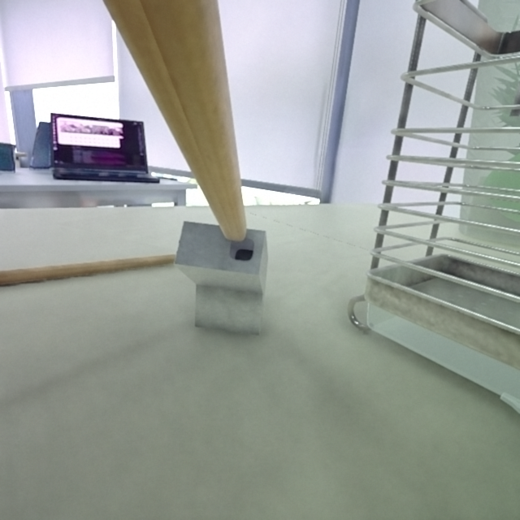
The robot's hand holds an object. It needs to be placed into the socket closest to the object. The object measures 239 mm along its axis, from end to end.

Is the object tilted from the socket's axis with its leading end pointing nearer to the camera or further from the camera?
further
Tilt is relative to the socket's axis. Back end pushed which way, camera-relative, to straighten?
Away from the camera.
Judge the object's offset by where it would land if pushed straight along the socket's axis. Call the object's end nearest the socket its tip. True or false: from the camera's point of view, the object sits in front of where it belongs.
False
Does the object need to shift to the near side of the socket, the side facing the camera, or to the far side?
near
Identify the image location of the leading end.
[236, 231]
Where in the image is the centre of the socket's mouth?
[241, 248]
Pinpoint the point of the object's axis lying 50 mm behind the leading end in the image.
[221, 182]
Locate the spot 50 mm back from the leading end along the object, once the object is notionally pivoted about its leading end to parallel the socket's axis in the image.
[208, 145]
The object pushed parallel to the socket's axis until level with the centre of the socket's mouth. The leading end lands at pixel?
[236, 234]
